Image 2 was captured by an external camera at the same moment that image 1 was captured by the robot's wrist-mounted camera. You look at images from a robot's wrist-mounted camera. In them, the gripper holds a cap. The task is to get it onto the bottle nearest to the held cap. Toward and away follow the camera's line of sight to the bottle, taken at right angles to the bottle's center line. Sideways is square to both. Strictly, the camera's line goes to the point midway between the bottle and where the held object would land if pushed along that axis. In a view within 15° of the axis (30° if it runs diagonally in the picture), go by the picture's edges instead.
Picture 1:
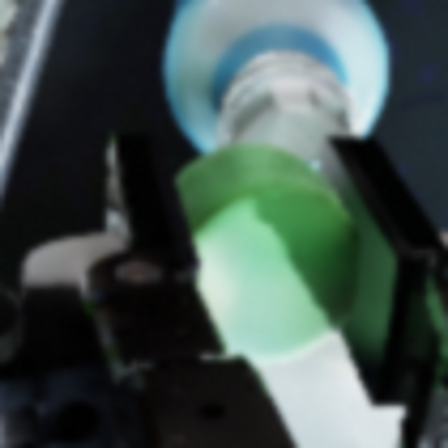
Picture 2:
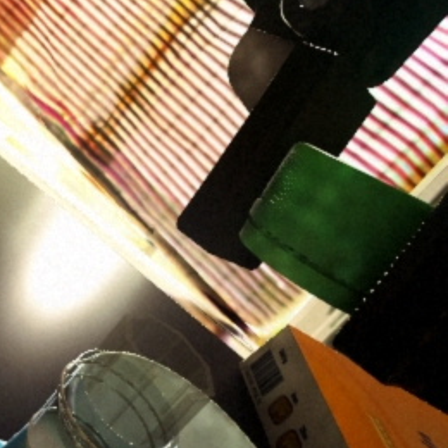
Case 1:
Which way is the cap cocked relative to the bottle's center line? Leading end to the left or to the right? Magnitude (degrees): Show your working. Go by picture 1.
Leading end at (244, 227)
10 mm back along its center line: (258, 254)
If it were straight, that would be at (245, 253)
The difference has a component of 12.1 px to the right
At about 7.61 px/mm, that's 12.1 / 7.61 = 1.6 mm
Its rear end leans asin(1.6 / 10) = 9° that way, so its leading end points to the left
So: Left, 9°
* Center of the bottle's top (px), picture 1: (294, 163)
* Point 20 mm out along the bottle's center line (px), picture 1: (301, 204)
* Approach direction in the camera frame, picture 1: [0.14, -0.26, 0.96]
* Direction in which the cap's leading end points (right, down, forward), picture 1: [-0.03, -0.27, 0.96]
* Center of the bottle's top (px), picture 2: (168, 353)
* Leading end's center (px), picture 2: (310, 277)
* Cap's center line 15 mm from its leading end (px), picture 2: (363, 198)
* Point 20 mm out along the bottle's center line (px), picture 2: (236, 277)
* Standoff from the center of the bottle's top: 29.0 mm
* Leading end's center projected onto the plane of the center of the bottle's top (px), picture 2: (200, 392)
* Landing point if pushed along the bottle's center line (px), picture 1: (241, 165)
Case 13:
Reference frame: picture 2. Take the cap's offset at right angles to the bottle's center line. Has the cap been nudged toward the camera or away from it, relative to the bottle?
Toward it
